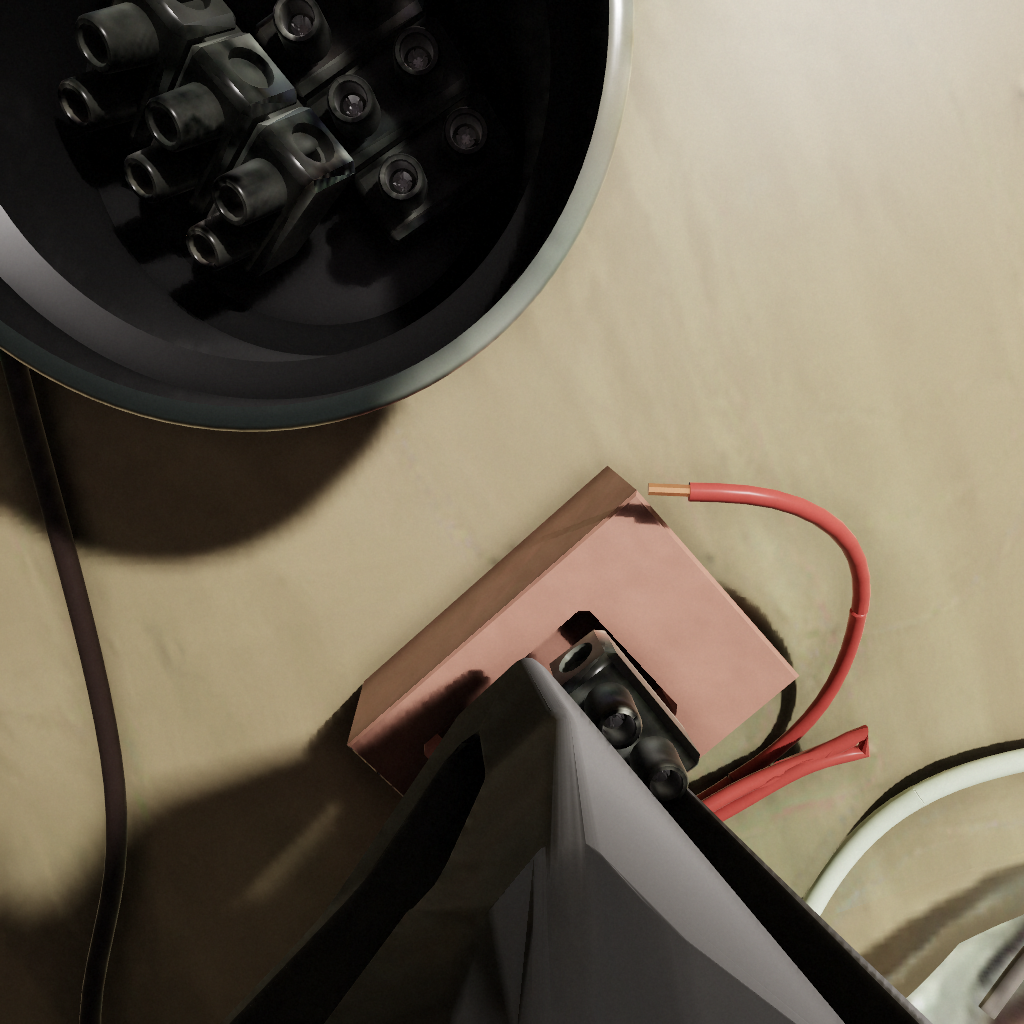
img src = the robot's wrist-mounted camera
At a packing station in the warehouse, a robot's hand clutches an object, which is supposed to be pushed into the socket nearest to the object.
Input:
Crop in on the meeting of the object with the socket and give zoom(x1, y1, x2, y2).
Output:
zoom(330, 510, 820, 1000)
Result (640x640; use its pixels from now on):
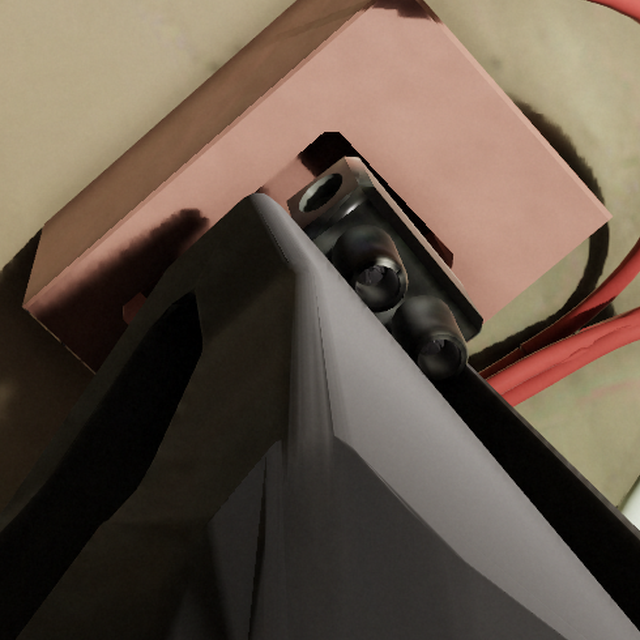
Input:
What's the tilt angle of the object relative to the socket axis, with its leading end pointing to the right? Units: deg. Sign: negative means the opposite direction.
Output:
-1
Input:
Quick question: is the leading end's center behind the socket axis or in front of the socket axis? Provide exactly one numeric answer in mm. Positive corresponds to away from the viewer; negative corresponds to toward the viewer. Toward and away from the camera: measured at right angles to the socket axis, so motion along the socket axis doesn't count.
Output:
-1.8
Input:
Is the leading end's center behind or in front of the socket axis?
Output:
in front
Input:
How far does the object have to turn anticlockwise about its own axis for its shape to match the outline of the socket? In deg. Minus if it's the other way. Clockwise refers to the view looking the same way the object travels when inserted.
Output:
4
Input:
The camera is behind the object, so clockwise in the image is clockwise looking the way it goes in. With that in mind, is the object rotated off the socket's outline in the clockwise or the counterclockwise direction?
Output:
It's rotated off in the clockwise direction.
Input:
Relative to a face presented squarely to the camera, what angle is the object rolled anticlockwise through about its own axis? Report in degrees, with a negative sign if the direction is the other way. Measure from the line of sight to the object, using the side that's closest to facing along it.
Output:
24
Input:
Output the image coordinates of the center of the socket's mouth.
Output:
(289,286)
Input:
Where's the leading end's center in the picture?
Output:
(294,303)
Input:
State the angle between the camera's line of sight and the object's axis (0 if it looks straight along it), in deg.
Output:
30 degrees
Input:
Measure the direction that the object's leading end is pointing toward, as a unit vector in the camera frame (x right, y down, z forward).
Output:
[-0.08, -0.22, 0.97]
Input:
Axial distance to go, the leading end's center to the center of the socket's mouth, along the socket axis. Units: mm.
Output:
6.9 mm
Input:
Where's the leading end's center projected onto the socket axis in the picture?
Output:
(296,317)
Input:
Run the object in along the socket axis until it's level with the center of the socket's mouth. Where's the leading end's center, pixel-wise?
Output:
(287,273)
